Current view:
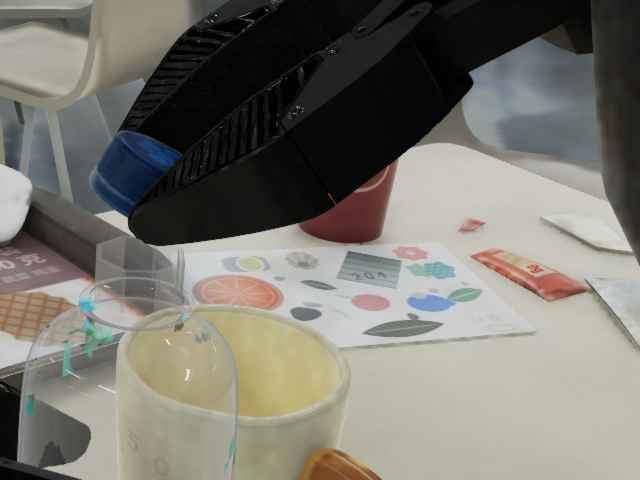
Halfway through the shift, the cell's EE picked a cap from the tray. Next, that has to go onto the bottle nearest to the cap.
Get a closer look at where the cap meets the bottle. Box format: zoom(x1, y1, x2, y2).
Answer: zoom(20, 110, 210, 300)
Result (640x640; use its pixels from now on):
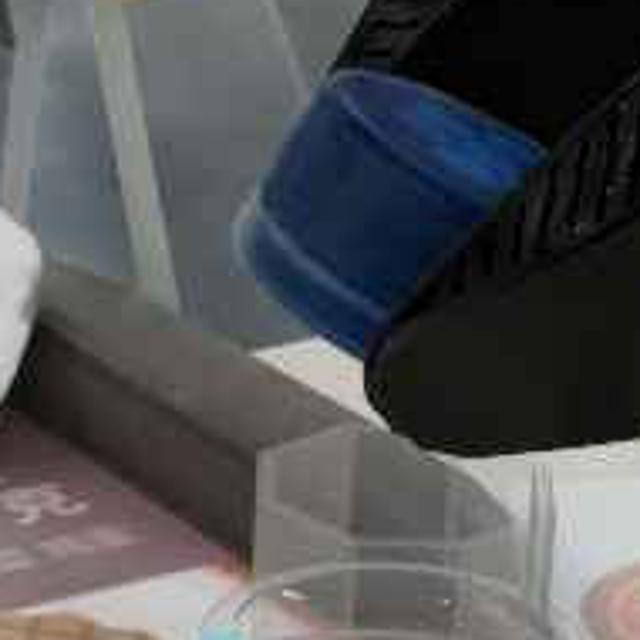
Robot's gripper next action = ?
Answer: Swing the cap's back end 25 degrees to the left and 4 degrees toward the viewer, pivoting on its leading end. Move the cap 2 mm to the right and 16 mm toward the viewer. Then slide it straight on.
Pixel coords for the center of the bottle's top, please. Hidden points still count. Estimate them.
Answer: (405, 483)
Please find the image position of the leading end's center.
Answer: (394, 321)
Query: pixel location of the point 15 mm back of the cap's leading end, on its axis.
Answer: (479, 172)
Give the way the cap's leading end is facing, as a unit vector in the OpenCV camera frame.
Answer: [-0.51, 0.83, 0.23]
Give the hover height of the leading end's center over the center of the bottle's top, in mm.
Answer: 8 mm
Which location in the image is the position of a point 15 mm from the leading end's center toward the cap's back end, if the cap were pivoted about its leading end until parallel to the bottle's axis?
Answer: (404, 155)
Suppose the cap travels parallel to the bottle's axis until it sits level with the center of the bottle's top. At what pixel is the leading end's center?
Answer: (389, 404)
